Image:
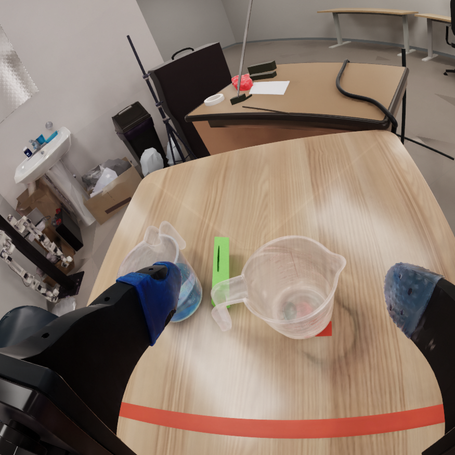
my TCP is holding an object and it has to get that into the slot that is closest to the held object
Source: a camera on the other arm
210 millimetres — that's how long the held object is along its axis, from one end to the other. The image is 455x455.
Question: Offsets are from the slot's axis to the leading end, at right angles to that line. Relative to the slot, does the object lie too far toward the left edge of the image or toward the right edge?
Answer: It lies too far toward the right edge.
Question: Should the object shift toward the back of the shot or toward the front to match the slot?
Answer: Toward the back
